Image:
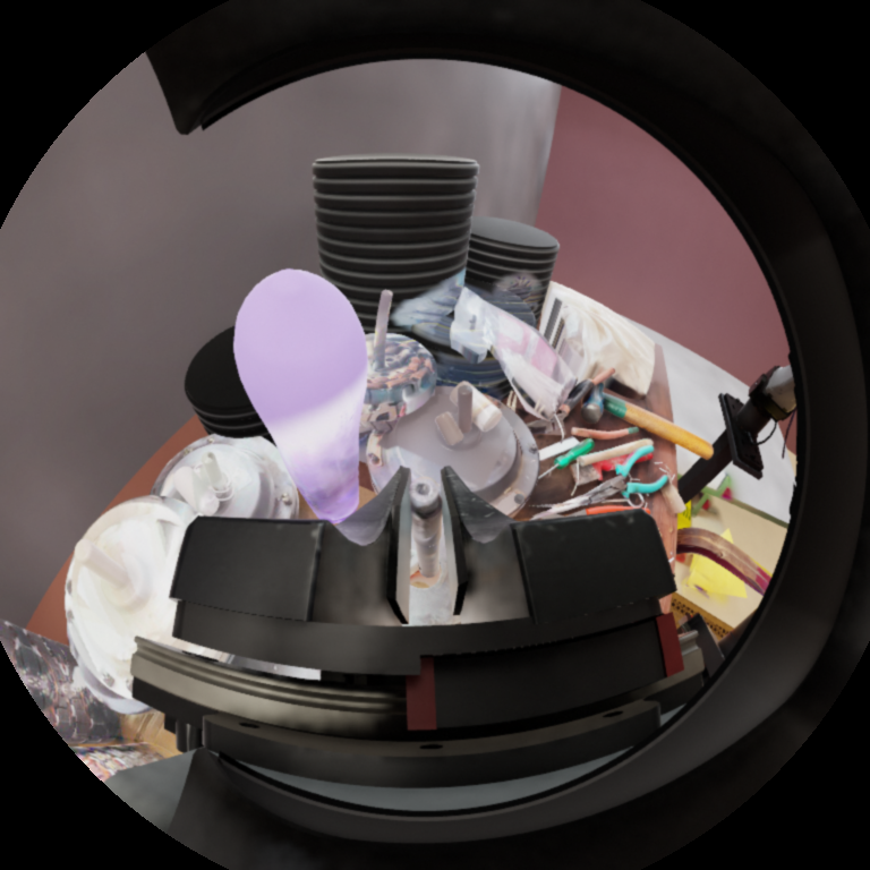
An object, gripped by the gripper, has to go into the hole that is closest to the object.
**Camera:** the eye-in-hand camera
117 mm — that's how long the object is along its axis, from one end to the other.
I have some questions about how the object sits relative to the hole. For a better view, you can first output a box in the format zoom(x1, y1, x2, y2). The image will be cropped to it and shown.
zoom(360, 500, 480, 620)
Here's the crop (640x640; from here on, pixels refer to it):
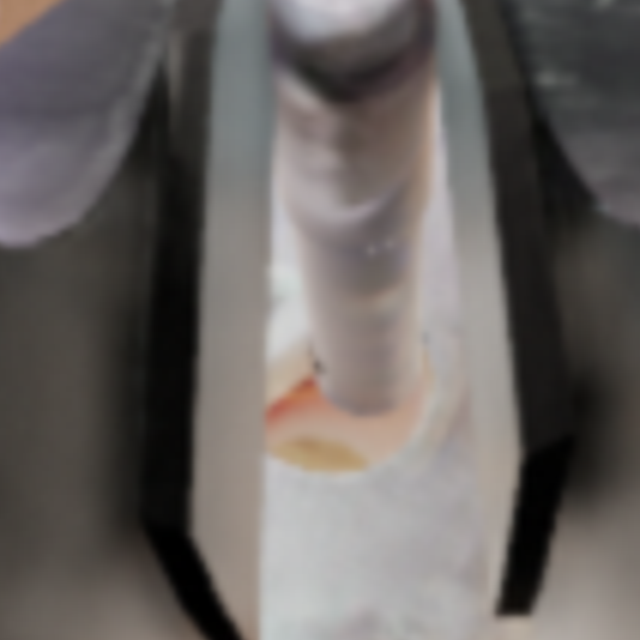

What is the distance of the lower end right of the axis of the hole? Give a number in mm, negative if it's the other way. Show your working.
Lower end at (367, 368), hole at (331, 378)
Gap along the axis ≈ 3.5 mm
Pushed straight in, it lands at (366, 375)
Its miss has a component of 33.7 px right
Scale that way ≈ 7.41 px/mm
Offset = 33.7 / 7.41 = 4.5 mm
So: 4.5

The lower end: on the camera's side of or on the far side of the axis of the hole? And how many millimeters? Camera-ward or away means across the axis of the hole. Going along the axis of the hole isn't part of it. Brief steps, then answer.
Lower end at (367, 368), hole at (331, 378)
Gap along the axis ≈ 3.5 mm
Pushed straight in, it lands at (366, 375)
Its miss has a component of 8.2 px away from the camera
Scale that way ≈ 6.91 px/mm
Offset = 8.2 / 6.91 = 1.2 mm
So: 1.2 mm to the far side

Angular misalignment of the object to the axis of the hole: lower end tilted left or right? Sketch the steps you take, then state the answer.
Lower end at (367, 368)
50 mm back along its center line: (359, 244)
If it were straight, that would be at (395, 239)
The difference has a component of 34.7 px left
At about 9.25 px/mm, that's 34.7 / 9.25 = 3.8 mm
Its upper end leans asin(3.8 / 50) = 4° that way, so its lower end points right
So: Right

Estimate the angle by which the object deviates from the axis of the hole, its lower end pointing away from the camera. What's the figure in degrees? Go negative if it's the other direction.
1

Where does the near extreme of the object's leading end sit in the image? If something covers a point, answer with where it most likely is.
(359, 417)

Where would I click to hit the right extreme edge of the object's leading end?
(419, 376)

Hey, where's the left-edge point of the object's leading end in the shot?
(316, 360)

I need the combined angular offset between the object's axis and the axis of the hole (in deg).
5
